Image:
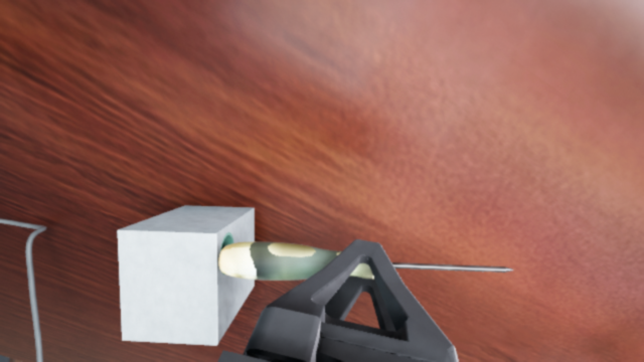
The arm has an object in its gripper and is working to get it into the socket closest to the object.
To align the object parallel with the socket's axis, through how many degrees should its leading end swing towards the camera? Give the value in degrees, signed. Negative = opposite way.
-1
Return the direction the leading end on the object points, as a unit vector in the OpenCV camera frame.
[-1.00, -0.02, 0.04]
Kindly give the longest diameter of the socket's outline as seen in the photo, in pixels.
37 px
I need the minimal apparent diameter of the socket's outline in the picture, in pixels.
12 px
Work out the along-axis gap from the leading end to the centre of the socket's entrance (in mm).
1 mm
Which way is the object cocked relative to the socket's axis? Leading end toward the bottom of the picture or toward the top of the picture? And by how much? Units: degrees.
0°
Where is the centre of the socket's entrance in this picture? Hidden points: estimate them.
(227, 253)
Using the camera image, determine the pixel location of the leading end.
(220, 259)
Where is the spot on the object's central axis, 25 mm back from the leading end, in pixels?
(265, 260)
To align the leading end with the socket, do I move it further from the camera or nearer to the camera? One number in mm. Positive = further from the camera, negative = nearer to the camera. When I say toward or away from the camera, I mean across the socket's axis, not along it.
13
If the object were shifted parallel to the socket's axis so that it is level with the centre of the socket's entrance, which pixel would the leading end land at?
(218, 259)
